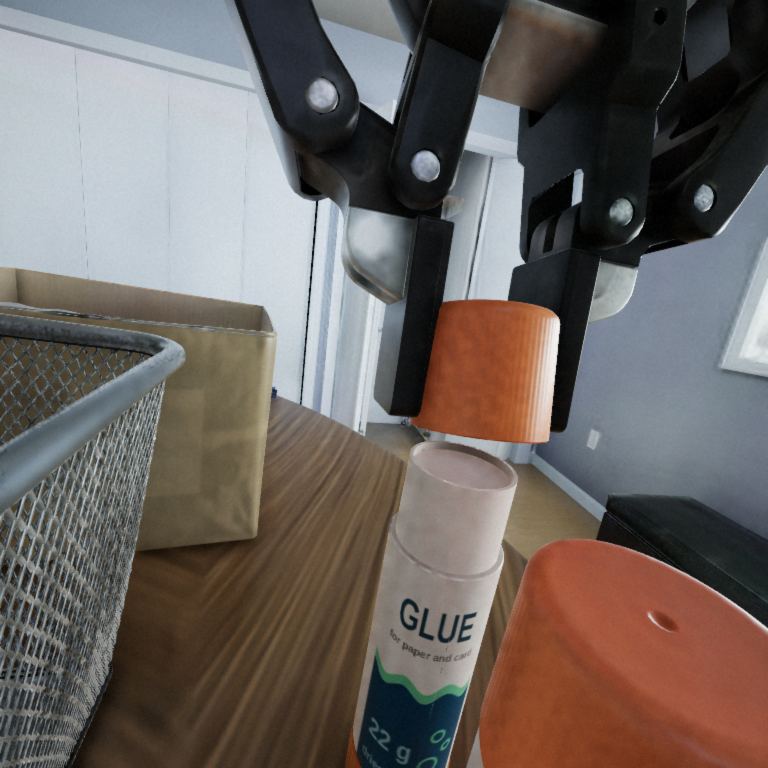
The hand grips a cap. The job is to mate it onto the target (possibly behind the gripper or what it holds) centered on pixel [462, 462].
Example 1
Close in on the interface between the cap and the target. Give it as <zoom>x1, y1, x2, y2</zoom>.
<zoom>330, 280, 660, 610</zoom>
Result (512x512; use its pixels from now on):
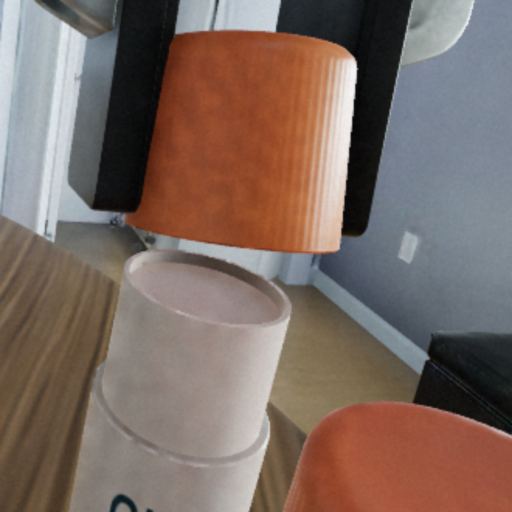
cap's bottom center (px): [226, 233]
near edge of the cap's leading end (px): [221, 245]
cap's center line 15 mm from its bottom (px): [238, 123]
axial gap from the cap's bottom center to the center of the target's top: 9.0 mm
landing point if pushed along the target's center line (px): [212, 293]
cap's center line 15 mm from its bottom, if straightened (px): [251, 125]
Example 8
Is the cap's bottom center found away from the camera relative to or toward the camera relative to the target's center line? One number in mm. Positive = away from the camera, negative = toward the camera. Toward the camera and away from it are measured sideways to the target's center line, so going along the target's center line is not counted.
-3.1
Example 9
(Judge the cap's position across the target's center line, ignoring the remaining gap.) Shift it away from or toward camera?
Away
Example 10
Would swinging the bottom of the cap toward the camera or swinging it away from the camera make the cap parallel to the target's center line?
away
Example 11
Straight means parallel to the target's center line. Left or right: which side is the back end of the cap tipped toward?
Left
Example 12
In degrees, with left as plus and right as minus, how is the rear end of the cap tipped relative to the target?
+6.7°
